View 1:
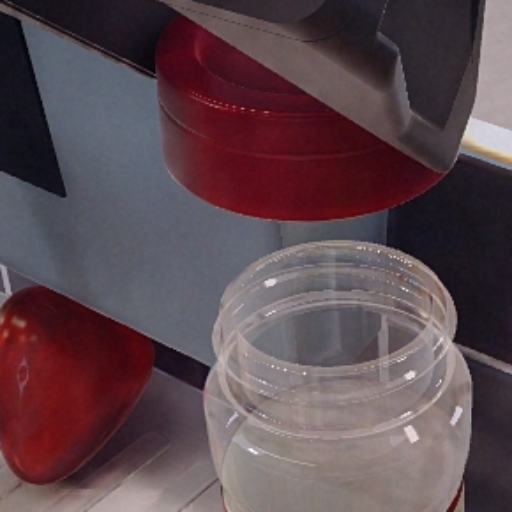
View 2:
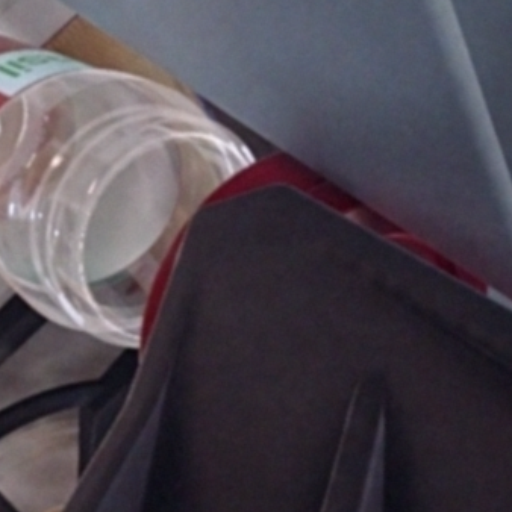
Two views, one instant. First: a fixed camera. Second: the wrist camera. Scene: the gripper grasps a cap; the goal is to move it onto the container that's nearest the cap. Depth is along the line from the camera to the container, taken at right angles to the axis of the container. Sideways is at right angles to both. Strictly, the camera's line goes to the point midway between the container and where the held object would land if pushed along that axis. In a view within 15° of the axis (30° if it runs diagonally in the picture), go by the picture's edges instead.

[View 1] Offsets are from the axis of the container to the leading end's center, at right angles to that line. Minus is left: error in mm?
-1.8 mm
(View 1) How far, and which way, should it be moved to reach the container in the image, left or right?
1.8 mm right
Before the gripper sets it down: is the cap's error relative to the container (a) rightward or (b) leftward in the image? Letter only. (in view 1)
b
